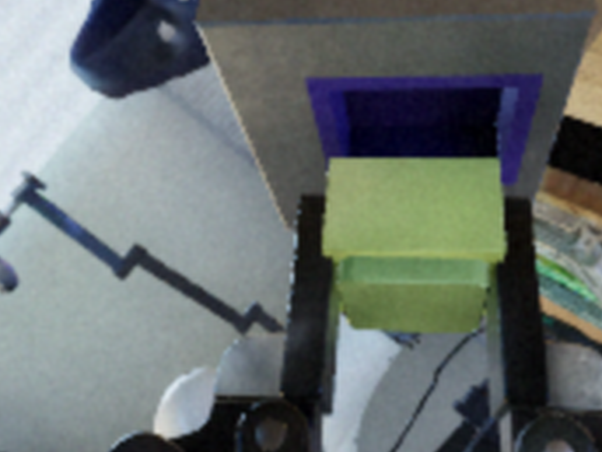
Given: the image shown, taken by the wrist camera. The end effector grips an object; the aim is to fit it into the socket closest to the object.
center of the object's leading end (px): (413, 198)
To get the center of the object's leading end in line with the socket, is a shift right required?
yes
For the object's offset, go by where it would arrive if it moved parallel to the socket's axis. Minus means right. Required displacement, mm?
-1.9 mm
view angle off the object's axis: 61°
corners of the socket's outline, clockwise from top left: (328, 90), (519, 87), (500, 176), (346, 177)
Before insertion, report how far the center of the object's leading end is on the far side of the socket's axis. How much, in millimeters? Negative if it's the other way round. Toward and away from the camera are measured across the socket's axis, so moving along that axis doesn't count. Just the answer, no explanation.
1.9
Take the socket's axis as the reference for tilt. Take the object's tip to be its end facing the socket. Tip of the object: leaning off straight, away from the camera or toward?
Away
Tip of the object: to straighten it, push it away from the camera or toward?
Toward
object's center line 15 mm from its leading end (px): (413, 266)
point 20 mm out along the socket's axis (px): (422, 223)
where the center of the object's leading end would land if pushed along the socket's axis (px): (413, 142)
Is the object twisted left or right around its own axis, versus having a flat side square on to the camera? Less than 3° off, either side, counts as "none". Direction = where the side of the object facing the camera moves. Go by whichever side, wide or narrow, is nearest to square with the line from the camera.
none
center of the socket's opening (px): (422, 137)
